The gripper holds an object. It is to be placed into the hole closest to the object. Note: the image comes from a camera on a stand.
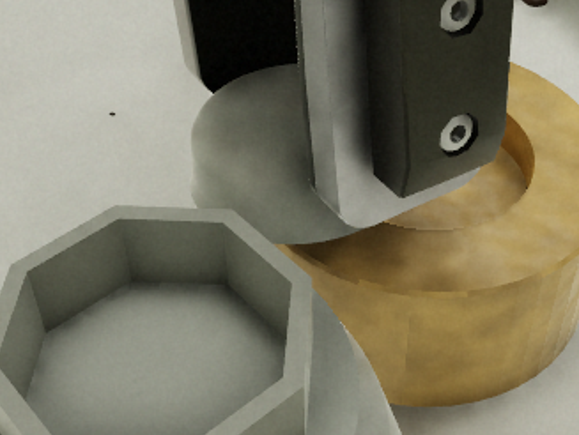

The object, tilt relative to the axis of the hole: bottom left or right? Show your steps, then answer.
Bottom at x=299, y=172
10 mm back along its center line: x=294, y=110
If it were straight, that would be at x=298, y=116
The difference has a component of 4.7 px left
At about 7.74 px/mm, that's 4.7 / 7.74 = 0.6 mm
Its top leans asin(0.6 / 10) = 3° that way, so its bottom points right
So: right
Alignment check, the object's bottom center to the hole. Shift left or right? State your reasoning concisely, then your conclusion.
Bottom at x=299, y=172, hole at x=425, y=151
Gap along the axis ≈ 4.5 mm
Pushed straight in, it lands at x=299, y=196
Its miss has a component of 123.5 px left
Scale that way ≈ 7.11 px/mm
Offset = 123.5 / 7.11 = 17.4 mm
So: right
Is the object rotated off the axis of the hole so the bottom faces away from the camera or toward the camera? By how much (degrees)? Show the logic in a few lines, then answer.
If it were straight, the object would be seen about 46° from end-on
It's seen about 54° from end-on
Its top leans 54 - 46 = 8° away from the camera, so its bottom points toward the camera
So: 8° toward
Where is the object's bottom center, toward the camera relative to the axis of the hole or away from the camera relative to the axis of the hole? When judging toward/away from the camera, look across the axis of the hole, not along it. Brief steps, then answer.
Bottom at x=299, y=172, hole at x=425, y=151
Gap along the axis ≈ 4.5 mm
Pushed straight in, it lands at x=299, y=196
Its miss has a component of 49.6 px toward the camera
Scale that way ≈ 4.88 px/mm
Offset = 49.6 / 4.88 = 10.2 mm
So: toward
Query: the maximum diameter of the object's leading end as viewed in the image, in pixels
221
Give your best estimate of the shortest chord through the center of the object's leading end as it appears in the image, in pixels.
130
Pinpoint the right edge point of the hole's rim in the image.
x=534, y=155
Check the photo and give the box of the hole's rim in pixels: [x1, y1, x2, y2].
[319, 85, 534, 229]
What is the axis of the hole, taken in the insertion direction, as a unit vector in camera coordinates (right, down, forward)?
[0.03, 0.73, 0.68]
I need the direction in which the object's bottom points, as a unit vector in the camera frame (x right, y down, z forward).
[0.08, 0.81, 0.58]
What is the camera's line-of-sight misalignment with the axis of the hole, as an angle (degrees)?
48
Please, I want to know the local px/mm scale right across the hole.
7.0
